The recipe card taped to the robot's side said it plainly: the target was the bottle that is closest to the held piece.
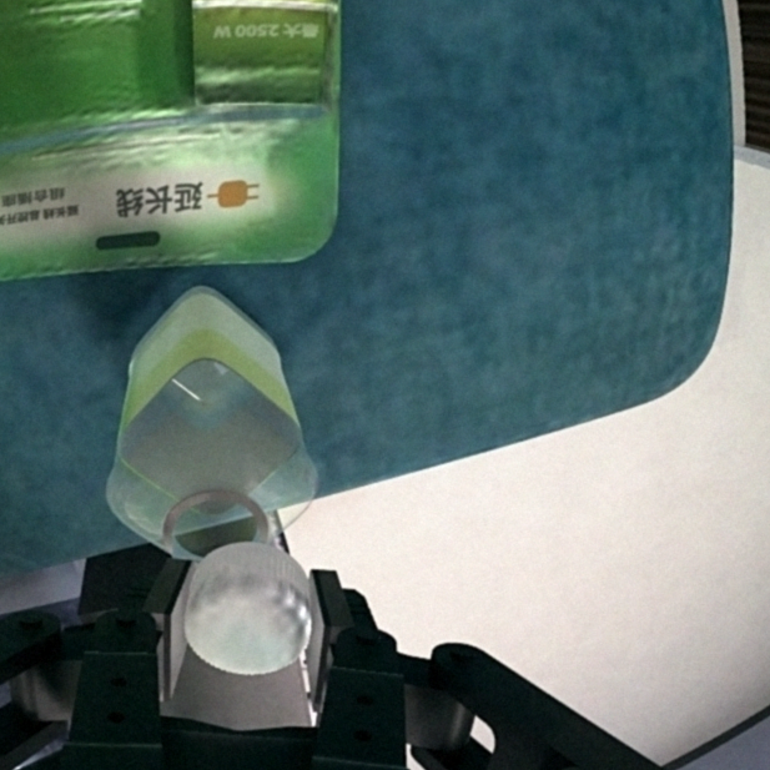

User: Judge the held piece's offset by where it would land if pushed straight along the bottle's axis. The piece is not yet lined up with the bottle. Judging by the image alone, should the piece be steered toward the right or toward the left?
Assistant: Toward the left
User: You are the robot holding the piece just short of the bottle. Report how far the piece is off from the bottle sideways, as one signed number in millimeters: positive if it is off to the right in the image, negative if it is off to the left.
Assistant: +8.1 mm
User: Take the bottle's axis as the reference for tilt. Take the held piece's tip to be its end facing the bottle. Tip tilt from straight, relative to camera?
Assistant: 7.6° away from the camera.
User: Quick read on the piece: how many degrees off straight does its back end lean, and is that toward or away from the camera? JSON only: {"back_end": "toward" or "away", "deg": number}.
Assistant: {"back_end": "toward", "deg": 7.6}
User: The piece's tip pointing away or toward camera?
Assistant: away
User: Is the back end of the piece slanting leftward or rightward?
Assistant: It slants leftward.
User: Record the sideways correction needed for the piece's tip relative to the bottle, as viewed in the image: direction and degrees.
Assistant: Left, 8.0°
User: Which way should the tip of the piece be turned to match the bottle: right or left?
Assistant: Left
